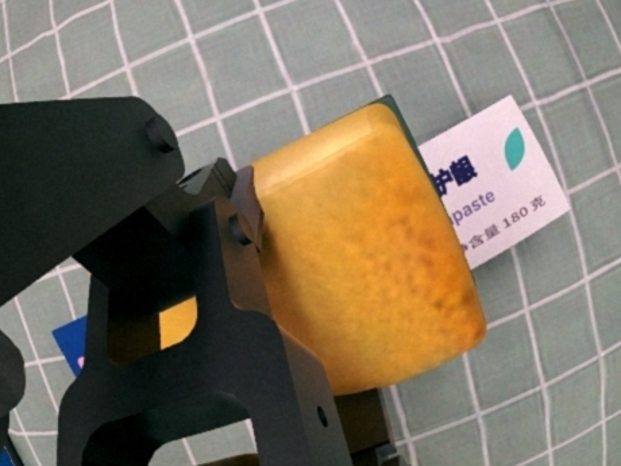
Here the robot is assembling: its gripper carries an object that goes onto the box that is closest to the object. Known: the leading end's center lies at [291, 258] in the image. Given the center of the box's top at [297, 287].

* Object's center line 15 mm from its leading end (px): [282, 287]
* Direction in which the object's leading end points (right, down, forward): [0.25, -0.41, 0.88]
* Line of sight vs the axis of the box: 12°
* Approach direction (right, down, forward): [0.18, 0.05, 0.98]
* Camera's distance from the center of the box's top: 16.4 cm
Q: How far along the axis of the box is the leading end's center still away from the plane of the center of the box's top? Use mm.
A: Can't tell exactly from nearly end-on: probably 15 to 32 mm. A side view would settle it.
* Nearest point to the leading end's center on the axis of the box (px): [290, 303]
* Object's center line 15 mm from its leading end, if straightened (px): [286, 265]
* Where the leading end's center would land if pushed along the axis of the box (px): [297, 249]
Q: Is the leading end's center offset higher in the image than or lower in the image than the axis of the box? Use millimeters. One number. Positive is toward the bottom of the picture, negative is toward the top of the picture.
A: -14.4
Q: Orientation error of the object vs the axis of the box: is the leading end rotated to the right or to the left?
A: Right
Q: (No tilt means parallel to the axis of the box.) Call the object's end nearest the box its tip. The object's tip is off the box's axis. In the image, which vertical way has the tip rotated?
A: Up
